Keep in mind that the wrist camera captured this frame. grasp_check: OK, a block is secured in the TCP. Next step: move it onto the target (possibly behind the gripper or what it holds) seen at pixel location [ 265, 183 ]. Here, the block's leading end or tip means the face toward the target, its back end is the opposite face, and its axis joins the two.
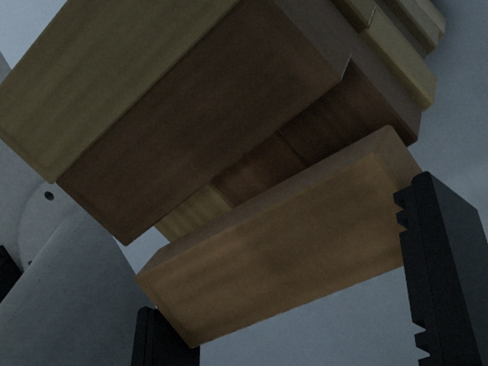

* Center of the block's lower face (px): (288, 233)
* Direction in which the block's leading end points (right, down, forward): [0.39, -0.50, 0.77]
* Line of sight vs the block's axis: 38°
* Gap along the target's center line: 7.4 mm
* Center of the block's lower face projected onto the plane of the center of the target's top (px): (295, 214)
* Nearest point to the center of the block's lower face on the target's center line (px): (257, 201)
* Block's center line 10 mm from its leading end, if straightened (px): (277, 261)
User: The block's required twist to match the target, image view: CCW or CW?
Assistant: CCW
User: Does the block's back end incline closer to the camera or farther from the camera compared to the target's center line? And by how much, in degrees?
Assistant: Closer, 1°
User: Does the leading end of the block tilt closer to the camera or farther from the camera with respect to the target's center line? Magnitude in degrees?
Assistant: Farther, 1°
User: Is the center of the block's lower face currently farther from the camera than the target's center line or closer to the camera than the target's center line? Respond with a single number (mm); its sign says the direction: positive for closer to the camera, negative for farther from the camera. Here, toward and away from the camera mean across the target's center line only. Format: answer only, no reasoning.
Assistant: -4.8
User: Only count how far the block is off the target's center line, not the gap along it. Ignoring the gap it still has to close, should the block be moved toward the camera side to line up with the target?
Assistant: Yes
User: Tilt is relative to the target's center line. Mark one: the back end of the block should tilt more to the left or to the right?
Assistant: right
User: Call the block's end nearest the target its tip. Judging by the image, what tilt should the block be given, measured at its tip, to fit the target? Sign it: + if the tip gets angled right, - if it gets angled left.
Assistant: -6°
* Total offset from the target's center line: 10.0 mm
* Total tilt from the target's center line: 7°
